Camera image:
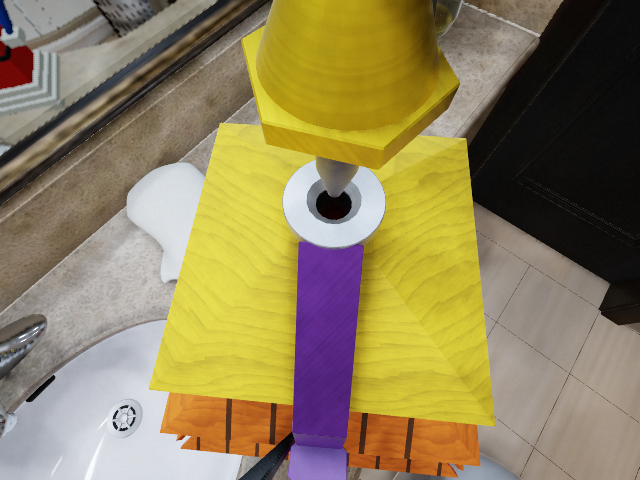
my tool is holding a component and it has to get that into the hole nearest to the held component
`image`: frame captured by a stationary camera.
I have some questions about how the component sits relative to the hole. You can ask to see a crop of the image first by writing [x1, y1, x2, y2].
[260, 120, 410, 270]
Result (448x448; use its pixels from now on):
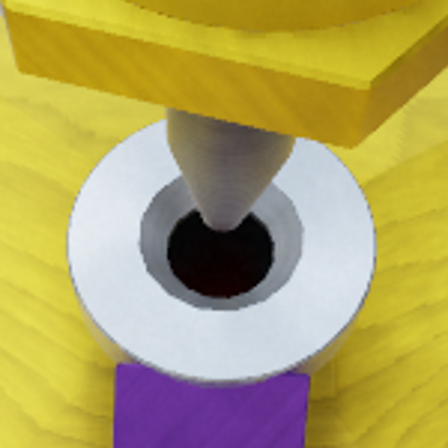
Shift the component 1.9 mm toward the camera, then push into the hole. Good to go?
No. That move goes the wrong way. Move the component 1.9 mm away from the camera. Then guide it straight in.
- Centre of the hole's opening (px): [221, 236]
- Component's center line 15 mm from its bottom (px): [233, 105]
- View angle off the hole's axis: 30°
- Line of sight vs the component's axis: 32°
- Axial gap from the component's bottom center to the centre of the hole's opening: 7.5 mm
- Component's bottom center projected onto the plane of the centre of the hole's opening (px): [220, 254]
